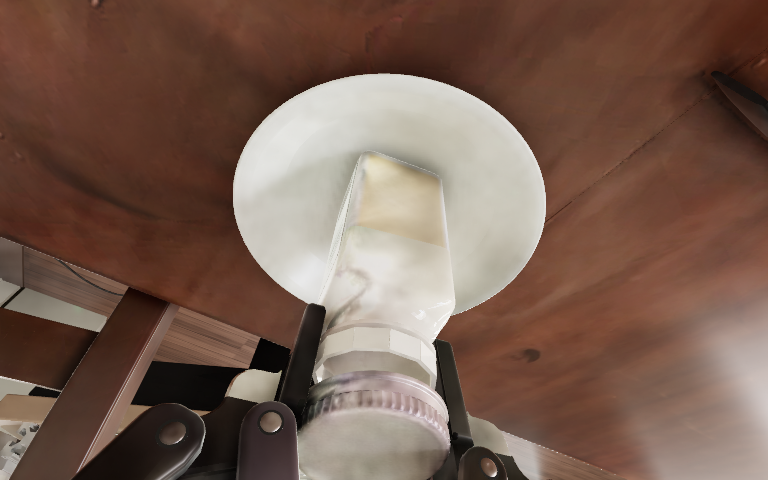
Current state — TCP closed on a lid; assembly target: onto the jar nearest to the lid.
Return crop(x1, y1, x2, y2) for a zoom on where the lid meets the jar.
crop(220, 210, 490, 480)
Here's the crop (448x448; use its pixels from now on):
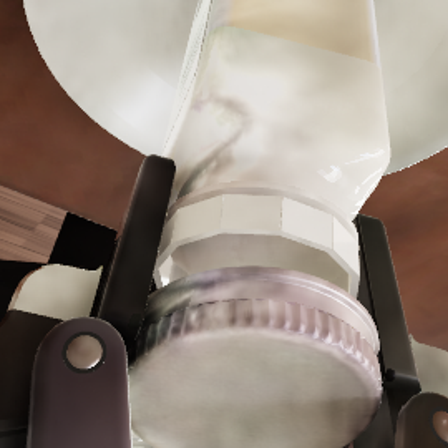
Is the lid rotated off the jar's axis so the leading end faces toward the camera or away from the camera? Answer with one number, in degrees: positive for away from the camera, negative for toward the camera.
9
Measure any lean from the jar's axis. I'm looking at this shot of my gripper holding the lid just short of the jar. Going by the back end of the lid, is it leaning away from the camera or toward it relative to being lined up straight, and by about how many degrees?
Toward the camera, 9°
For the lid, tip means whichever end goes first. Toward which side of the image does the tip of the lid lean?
Left
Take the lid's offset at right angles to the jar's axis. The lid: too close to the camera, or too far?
Too far
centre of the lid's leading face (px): (250, 347)
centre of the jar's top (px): (255, 285)
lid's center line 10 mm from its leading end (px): (249, 407)
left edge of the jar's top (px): (151, 276)
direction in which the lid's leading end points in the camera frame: [-0.02, -0.53, 0.85]
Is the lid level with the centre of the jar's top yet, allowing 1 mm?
no
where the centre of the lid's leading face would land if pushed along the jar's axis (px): (255, 291)
